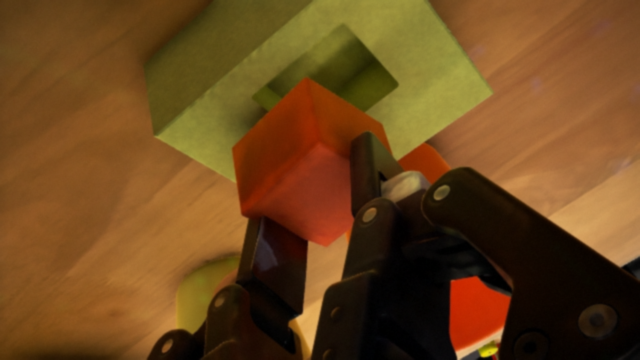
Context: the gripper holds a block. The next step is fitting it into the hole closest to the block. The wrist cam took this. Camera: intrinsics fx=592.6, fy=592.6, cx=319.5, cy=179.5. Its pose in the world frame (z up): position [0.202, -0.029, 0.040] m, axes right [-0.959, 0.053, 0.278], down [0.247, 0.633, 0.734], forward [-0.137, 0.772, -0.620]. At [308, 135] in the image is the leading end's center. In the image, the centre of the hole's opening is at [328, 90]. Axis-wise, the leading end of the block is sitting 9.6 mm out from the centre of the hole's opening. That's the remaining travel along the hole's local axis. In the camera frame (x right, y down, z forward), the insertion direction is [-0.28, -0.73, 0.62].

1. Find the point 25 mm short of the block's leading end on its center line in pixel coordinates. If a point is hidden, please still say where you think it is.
[321, 194]

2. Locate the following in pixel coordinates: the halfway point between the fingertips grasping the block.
[326, 185]

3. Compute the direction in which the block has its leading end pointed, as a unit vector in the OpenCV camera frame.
[-0.18, -0.77, 0.62]

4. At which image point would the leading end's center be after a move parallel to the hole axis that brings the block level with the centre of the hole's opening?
[300, 115]

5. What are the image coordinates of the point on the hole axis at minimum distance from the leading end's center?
[337, 109]

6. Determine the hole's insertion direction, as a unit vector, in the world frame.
[0.00, 0.00, -1.00]

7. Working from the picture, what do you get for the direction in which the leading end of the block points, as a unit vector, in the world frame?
[-0.10, -0.02, -0.99]

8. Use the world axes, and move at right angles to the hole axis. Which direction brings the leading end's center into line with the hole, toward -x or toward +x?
-x

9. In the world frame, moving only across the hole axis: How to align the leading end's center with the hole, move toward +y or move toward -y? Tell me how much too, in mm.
-y, 8.2 mm

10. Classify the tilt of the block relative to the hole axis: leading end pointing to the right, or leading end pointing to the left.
Right

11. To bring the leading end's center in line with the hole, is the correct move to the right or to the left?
Right

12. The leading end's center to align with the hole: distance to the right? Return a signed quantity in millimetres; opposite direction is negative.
11.9

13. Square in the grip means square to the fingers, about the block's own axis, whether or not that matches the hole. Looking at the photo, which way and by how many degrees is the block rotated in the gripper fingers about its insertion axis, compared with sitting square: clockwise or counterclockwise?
counterclockwise, 10°

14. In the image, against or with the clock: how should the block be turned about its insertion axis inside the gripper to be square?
with the clock

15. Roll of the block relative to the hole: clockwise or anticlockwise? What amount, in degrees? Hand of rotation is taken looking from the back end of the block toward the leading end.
Anticlockwise, 10°

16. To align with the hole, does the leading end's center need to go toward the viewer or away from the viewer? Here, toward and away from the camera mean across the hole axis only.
Toward

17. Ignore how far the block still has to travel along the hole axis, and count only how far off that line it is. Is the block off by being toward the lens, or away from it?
Away from the lens, 5.6 mm.

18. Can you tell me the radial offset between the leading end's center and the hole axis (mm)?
13.2 mm
